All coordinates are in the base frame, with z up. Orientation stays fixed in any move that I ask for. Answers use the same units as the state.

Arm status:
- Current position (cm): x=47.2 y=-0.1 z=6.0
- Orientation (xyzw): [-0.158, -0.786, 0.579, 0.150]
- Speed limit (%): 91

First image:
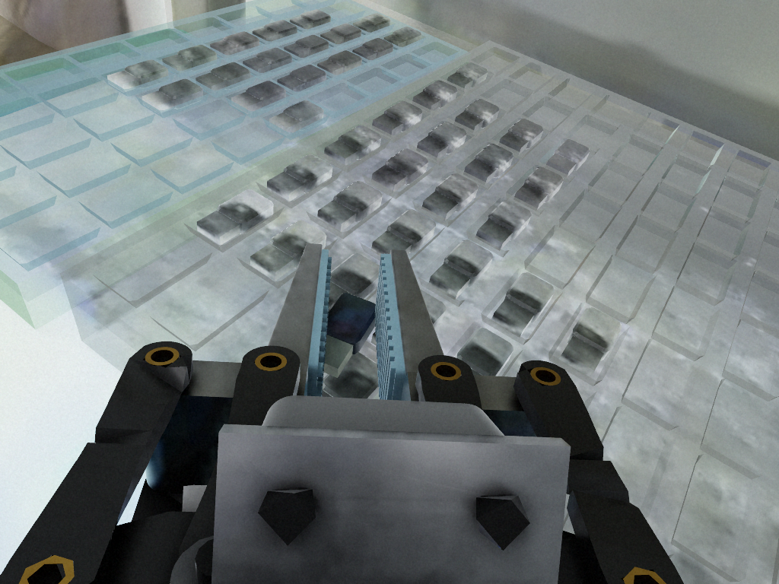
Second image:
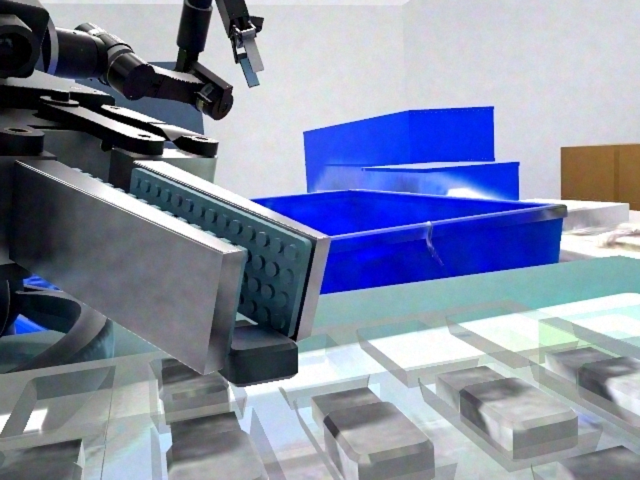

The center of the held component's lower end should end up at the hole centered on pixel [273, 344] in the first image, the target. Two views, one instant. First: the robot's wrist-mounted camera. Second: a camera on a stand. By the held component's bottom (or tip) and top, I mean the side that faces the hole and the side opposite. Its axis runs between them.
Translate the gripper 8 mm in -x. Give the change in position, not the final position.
x=-0.8 y=0.0 z=0.0

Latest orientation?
[-0.158, -0.786, 0.579, 0.150]
